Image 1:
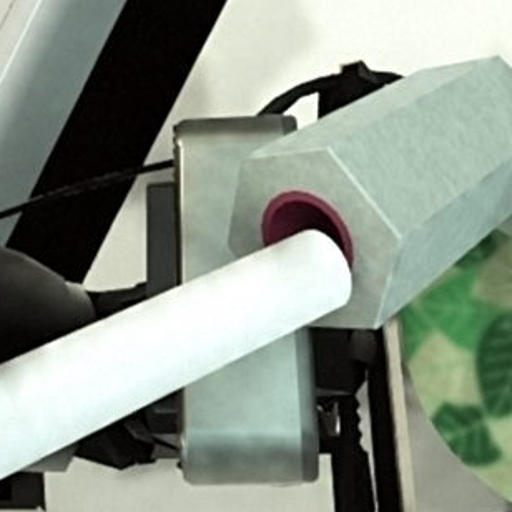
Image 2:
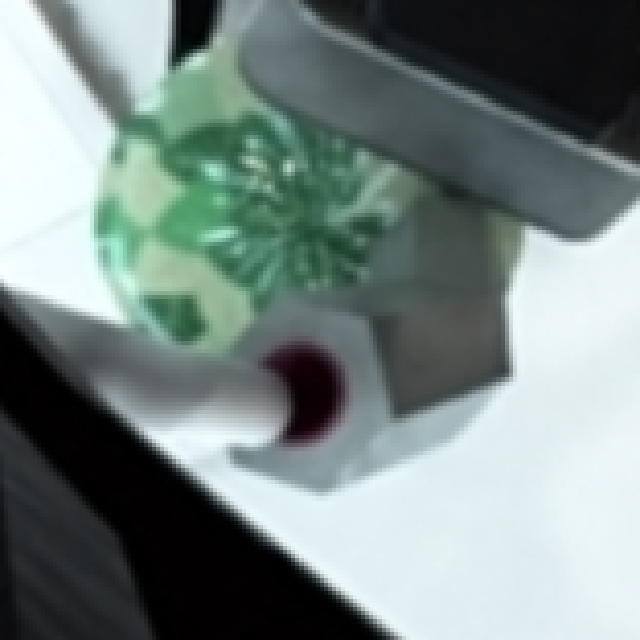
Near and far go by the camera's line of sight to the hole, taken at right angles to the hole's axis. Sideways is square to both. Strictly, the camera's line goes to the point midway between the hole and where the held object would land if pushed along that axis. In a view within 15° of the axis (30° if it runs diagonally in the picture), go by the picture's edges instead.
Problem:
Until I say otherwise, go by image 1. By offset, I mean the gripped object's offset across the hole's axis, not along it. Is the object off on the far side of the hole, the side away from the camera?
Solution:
No
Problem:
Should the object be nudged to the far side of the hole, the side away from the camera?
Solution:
Yes
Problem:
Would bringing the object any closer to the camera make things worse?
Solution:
Yes
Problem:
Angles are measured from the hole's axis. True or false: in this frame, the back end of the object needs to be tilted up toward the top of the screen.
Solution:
False
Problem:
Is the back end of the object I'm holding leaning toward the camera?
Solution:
No.
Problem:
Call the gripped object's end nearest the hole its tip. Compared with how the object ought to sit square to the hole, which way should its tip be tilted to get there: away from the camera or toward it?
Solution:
Away from the camera
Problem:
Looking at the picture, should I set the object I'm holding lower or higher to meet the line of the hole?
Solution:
higher
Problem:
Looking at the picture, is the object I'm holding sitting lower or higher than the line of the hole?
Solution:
lower
